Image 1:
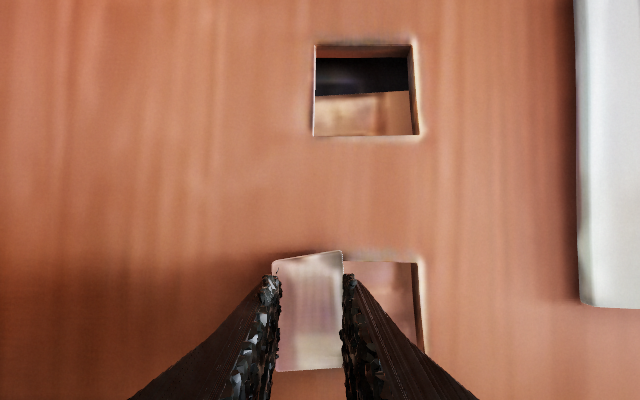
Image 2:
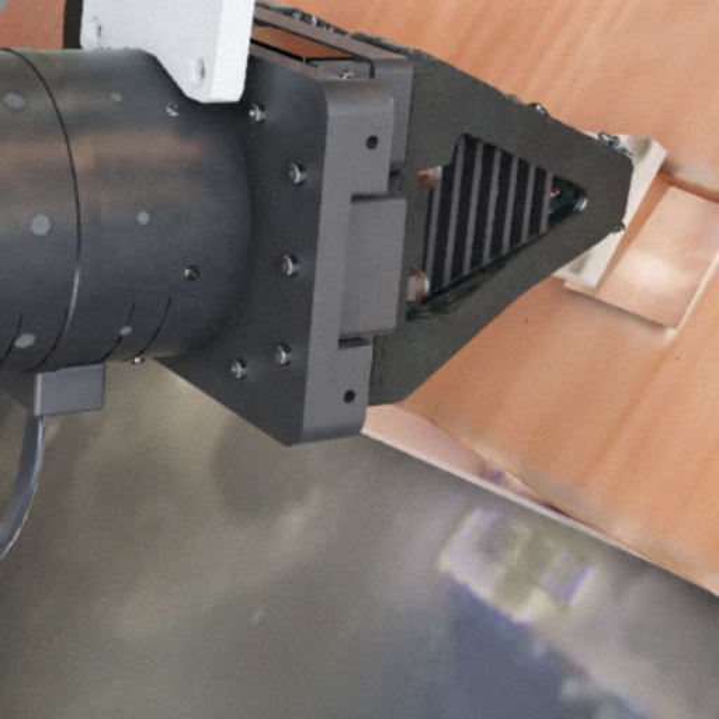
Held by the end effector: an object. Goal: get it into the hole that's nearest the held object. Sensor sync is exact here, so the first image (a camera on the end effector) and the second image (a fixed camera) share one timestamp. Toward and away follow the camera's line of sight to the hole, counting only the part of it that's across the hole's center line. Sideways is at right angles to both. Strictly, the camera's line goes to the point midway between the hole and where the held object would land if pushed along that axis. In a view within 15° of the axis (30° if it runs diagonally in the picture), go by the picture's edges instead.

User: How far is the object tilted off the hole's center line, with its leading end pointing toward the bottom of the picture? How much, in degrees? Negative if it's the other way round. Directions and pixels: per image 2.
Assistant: 2

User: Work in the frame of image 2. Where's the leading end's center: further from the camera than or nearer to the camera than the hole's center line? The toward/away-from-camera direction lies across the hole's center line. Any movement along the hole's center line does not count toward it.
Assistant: Further

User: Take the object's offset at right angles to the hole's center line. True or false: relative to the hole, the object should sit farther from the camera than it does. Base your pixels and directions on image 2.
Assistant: False

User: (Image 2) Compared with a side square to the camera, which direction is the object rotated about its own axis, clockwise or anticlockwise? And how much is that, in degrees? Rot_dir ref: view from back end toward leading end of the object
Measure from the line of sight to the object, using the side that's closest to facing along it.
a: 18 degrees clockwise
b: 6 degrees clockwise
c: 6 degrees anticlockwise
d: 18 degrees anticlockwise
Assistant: d
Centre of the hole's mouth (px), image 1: (365, 308)
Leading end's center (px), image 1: (309, 307)
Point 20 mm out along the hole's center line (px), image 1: (374, 327)
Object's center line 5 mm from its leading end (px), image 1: (309, 310)
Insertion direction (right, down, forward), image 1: [0.01, 0.06, 1.00]
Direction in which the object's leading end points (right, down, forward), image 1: [-0.01, 0.09, 1.00]
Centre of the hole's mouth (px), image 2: (655, 243)
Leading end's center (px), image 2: (597, 212)
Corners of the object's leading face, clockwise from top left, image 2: (598, 138), (669, 152), (595, 289), (526, 270)
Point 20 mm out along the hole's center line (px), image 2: (596, 196)
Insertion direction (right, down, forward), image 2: [0.68, 0.44, 0.59]
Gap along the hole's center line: 3 mm
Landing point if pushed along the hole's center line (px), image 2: (606, 219)
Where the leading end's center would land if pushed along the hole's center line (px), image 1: (310, 304)
